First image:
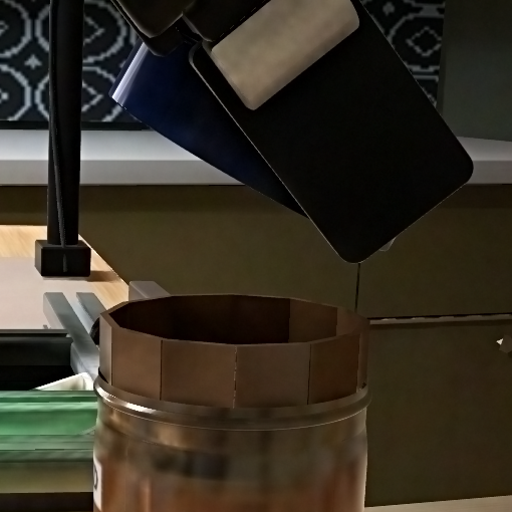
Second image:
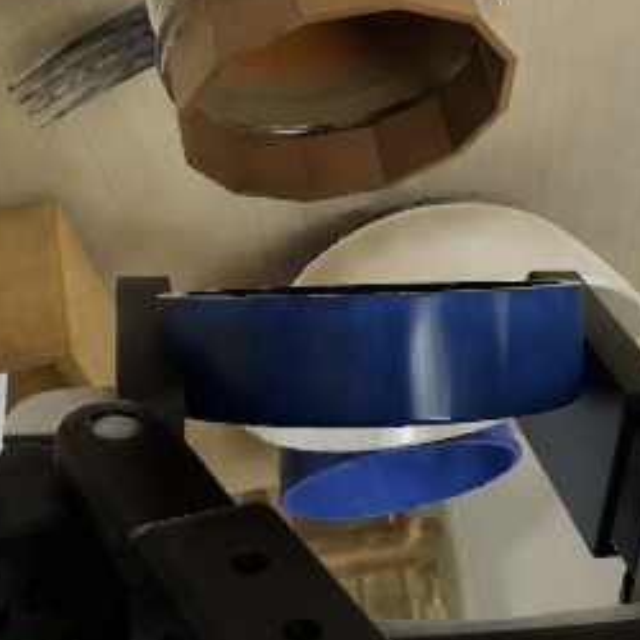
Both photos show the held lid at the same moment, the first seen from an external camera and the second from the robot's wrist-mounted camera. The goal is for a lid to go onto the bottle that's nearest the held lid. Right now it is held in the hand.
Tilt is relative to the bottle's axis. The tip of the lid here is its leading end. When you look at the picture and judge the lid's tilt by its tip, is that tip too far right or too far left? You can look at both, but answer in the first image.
The tip is too far left.
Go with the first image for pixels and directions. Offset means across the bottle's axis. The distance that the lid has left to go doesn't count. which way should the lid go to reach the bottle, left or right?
left
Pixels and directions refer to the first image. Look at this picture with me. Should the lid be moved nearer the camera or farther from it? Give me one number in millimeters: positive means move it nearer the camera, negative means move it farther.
-2.2 mm
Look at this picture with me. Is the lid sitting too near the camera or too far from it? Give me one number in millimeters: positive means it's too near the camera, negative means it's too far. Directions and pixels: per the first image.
+2.2 mm
